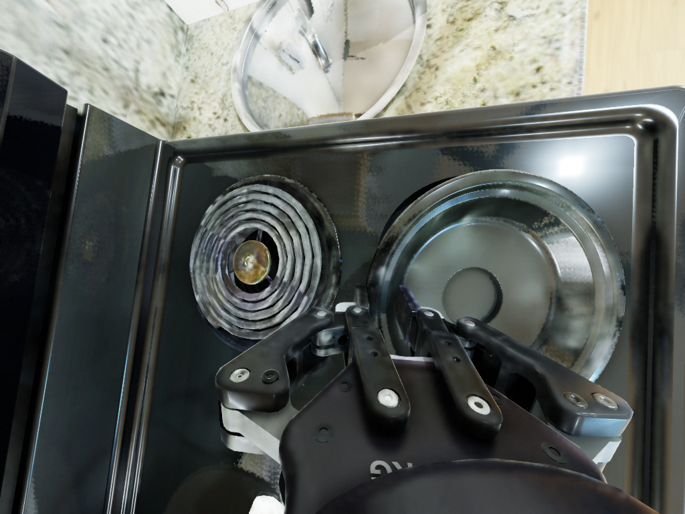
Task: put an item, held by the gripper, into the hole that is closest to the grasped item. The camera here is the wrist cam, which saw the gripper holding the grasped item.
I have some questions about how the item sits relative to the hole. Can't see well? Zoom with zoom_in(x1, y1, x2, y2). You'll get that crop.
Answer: zoom_in(270, 100, 670, 500)
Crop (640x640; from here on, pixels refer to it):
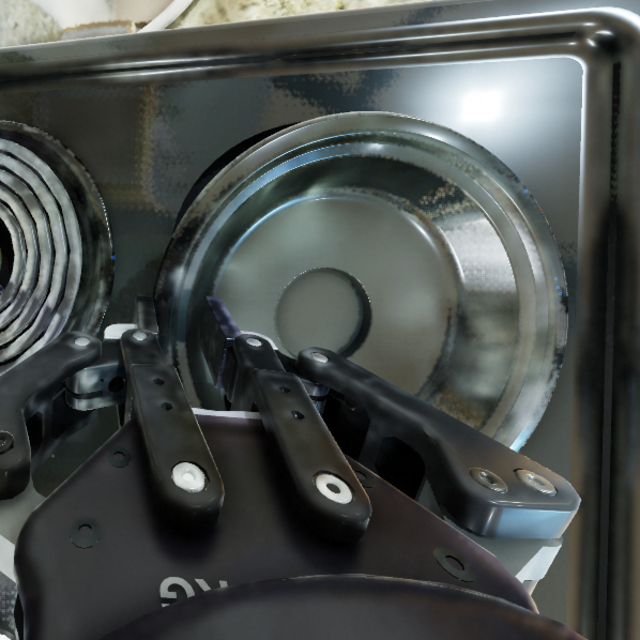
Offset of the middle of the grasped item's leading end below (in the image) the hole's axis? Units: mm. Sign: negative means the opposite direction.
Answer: +32
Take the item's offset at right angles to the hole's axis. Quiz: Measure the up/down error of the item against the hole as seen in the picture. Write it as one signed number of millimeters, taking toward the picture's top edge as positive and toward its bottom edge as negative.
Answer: -32 mm
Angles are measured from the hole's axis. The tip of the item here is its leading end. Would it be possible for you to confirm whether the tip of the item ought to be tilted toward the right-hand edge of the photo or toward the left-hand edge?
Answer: It ought to be tilted toward the right-hand edge.
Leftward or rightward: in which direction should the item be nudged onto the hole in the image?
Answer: Rightward
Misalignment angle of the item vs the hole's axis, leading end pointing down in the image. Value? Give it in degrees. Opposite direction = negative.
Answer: -11
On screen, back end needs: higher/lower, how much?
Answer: Higher, 11°
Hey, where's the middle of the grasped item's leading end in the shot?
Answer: (318, 314)
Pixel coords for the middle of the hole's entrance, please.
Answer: (309, 257)
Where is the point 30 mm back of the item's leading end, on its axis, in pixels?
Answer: (356, 333)
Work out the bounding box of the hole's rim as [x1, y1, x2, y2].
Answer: [170, 120, 487, 402]
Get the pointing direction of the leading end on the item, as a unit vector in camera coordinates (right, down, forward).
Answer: [-0.03, -0.10, 0.99]
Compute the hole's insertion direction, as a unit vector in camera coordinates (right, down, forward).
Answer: [0.32, 0.08, 0.94]
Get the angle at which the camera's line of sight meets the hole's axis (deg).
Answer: 10°
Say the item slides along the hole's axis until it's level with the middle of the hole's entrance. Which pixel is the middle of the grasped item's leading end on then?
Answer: (308, 311)
